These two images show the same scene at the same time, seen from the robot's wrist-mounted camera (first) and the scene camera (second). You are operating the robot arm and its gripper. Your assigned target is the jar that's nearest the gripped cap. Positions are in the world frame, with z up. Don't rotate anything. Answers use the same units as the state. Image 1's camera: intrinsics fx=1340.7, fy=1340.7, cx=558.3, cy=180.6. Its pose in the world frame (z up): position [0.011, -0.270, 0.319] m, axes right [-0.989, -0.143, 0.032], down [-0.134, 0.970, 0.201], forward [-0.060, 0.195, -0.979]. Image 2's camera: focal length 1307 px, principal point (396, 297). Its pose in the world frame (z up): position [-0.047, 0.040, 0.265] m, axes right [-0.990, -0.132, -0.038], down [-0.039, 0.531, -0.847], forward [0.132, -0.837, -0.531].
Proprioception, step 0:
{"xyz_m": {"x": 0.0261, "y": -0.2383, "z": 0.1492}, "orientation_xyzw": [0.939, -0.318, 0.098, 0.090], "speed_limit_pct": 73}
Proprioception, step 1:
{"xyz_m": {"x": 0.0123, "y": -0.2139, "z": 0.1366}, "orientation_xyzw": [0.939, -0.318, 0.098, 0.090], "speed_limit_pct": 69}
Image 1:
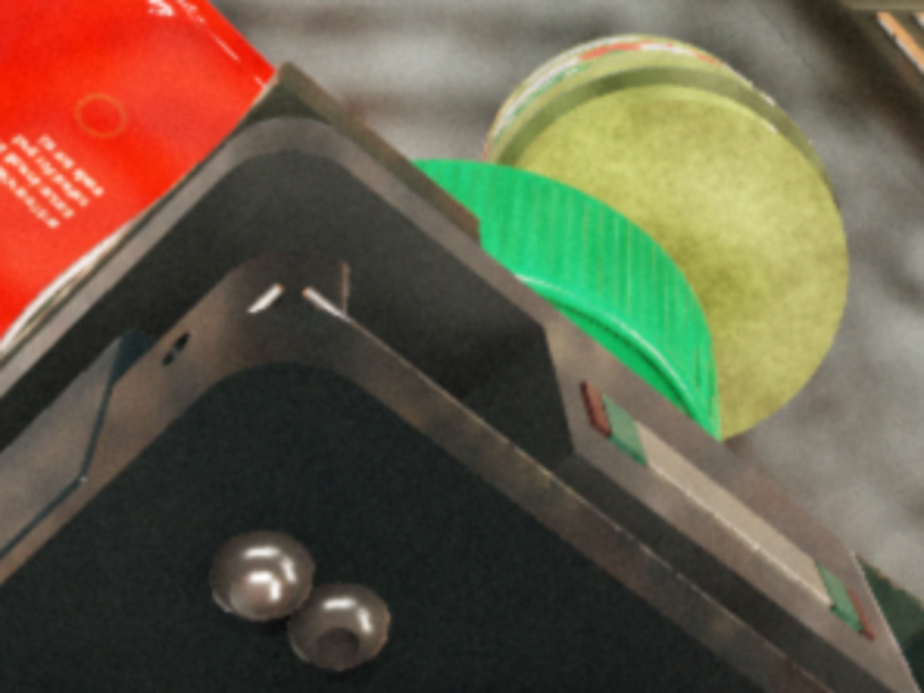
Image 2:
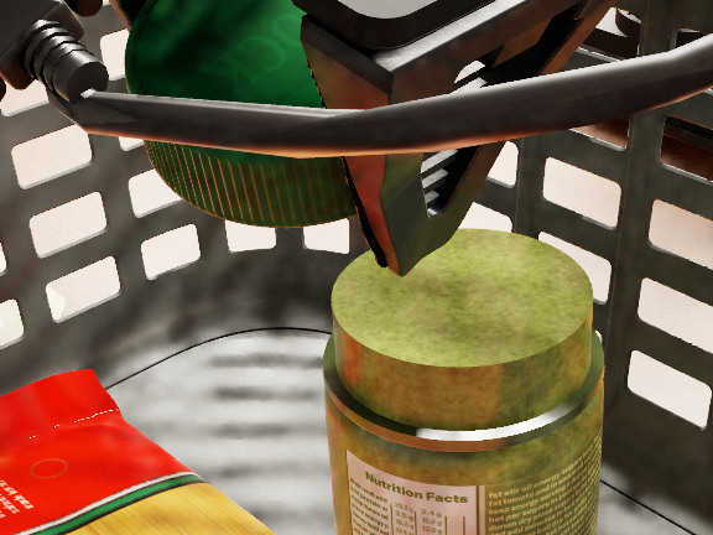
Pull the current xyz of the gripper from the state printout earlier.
{"x": 0.0123, "y": -0.2139, "z": 0.1366}

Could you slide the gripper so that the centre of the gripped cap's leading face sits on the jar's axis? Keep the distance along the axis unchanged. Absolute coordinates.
{"x": -0.0204, "y": -0.2182, "z": 0.1366}

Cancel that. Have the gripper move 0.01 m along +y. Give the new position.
{"x": 0.0123, "y": -0.2039, "z": 0.1366}
